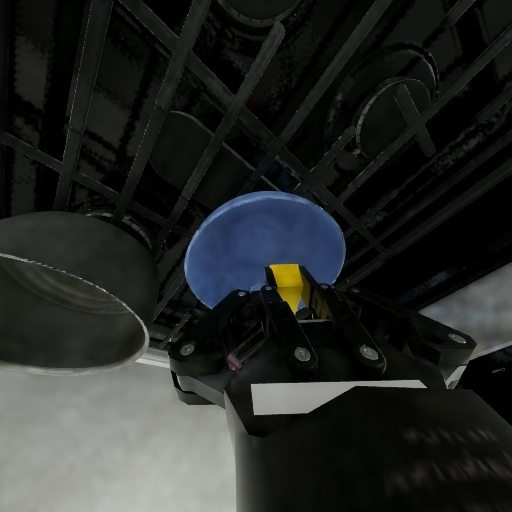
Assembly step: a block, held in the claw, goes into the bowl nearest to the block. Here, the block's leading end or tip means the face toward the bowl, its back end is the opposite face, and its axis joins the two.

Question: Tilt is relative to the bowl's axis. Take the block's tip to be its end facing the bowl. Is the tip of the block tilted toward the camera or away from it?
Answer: toward
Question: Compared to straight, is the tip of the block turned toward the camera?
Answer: Yes
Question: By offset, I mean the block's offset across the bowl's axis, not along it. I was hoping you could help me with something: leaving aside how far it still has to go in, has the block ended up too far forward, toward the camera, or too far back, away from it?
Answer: back
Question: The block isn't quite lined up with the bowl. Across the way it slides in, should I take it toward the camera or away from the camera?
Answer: toward
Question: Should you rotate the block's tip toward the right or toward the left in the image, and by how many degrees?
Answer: Toward the left, 3°
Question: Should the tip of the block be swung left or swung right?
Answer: It should be swung left.
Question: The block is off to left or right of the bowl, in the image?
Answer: Right
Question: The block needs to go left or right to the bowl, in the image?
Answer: Left
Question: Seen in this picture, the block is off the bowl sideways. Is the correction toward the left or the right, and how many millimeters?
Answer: Toward the left, 8.7 mm
